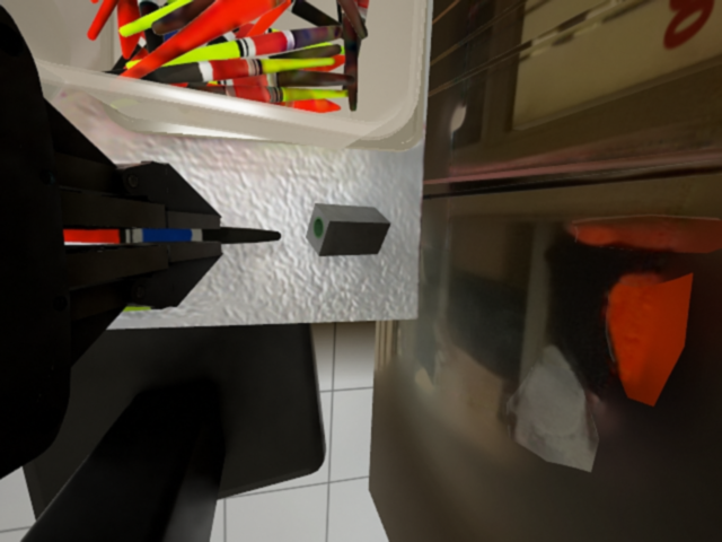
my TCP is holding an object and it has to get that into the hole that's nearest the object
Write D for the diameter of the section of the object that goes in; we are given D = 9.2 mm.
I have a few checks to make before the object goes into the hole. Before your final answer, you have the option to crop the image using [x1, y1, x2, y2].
[190, 150, 340, 300]
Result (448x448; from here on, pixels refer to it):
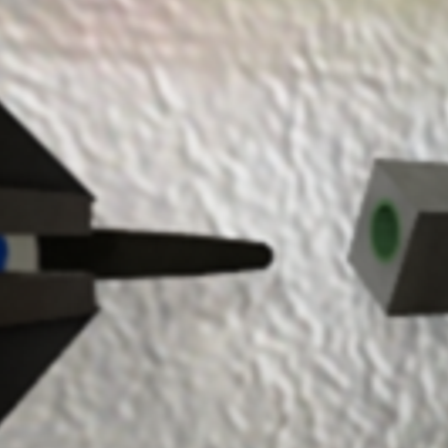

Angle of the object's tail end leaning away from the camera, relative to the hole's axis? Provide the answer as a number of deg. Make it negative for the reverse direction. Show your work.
If it were straight, the object would be seen about 67° from end-on
It's seen about 63° from end-on
Its tail end leans 67 - 63 = 4° toward the camera, so its leading end points away from the camera
Final answer: -4

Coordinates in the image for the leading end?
[270, 255]

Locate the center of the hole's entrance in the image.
[384, 231]

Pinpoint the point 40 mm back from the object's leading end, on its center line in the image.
[44, 254]

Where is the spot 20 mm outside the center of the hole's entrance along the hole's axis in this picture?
[291, 229]

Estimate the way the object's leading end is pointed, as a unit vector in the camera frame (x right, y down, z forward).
[0.76, -0.06, 0.64]

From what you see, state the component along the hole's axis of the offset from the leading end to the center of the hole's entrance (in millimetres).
24.3 mm

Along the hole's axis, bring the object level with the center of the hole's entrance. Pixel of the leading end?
[384, 256]

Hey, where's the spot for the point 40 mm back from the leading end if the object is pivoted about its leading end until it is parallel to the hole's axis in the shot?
[39, 254]

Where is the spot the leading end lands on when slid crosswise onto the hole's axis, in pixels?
[269, 228]
